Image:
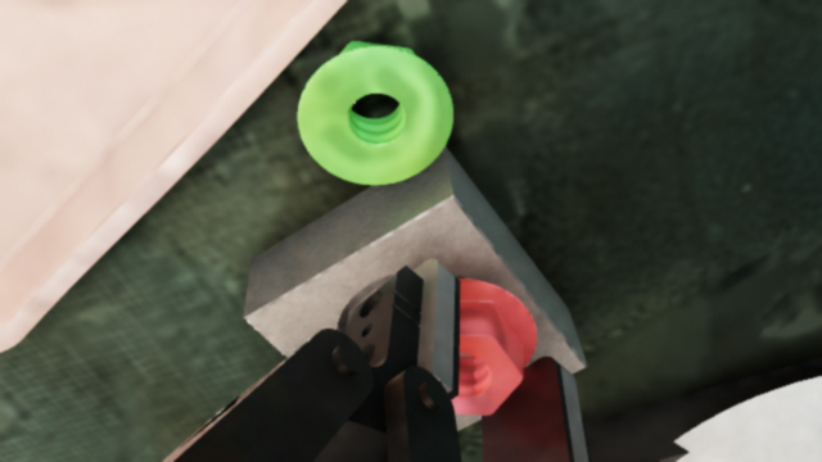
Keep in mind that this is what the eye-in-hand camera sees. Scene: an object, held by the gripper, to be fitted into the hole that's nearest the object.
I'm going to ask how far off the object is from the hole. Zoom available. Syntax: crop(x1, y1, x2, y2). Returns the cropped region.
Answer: crop(200, 72, 590, 462)
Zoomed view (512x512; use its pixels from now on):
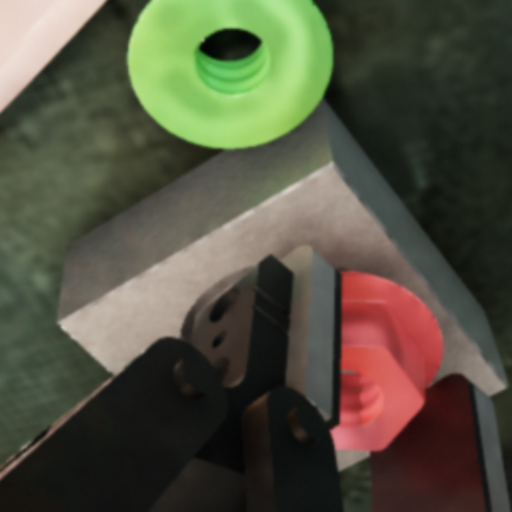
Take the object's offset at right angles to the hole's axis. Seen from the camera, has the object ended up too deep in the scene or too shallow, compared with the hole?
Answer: Too shallow
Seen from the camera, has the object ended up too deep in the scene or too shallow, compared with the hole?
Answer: Too shallow
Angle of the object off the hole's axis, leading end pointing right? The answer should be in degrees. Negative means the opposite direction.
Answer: 9
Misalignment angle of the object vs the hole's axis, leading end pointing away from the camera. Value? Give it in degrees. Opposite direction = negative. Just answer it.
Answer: 2
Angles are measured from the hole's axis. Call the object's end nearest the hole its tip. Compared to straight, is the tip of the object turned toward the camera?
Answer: No
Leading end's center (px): (345, 345)
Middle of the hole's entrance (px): (287, 343)
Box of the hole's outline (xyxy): [179, 259, 394, 419]
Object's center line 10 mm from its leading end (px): (343, 386)
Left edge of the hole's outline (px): (180, 359)
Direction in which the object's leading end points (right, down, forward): [0.08, -0.57, 0.81]
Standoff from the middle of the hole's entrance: 9.5 mm
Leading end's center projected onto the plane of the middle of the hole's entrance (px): (338, 309)
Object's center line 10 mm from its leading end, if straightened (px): (352, 386)
